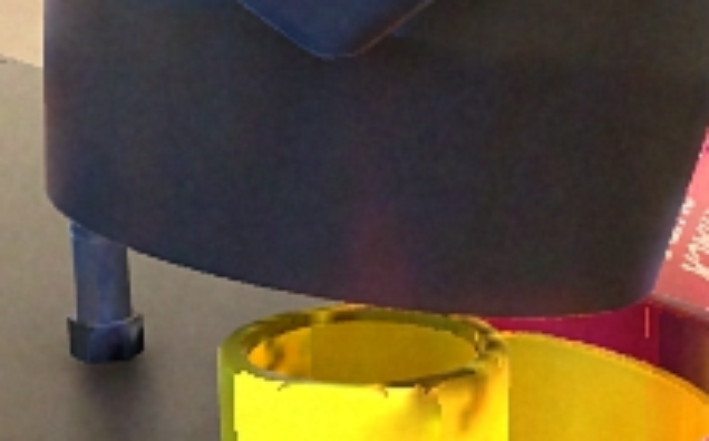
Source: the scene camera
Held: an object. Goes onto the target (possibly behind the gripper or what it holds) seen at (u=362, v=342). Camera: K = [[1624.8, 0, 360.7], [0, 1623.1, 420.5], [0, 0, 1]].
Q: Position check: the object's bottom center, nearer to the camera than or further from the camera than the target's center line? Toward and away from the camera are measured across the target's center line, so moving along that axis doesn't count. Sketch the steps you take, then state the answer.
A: Bottom at [352, 229], target at [362, 342]
Gap along the axis ≈ 5.9 mm
Pushed straight on, it lands at [354, 307]
Its miss has a component of 35.3 px further from the camera
Scale that way ≈ 4.12 px/mm
Offset = 35.3 / 4.12 = 8.6 mm
So: further
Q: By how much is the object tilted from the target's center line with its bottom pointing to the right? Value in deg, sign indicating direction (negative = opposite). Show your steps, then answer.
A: Bottom at [352, 229]
10 mm back along its center line: [374, 91]
If it were straight, that would be at [349, 90]
The difference has a component of 24.9 px to the right
At about 14.2 px/mm, that's 24.9 / 14.2 = 1.8 mm
Its top leans asin(1.8 / 10) = 10° that way, so its bottom points to the left
So: -10
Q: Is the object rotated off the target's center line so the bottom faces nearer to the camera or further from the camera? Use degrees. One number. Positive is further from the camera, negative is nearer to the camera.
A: -2
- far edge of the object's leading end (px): [350, 174]
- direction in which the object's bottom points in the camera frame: [-0.16, 0.94, 0.32]
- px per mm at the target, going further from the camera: 4.4
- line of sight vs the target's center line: 72°
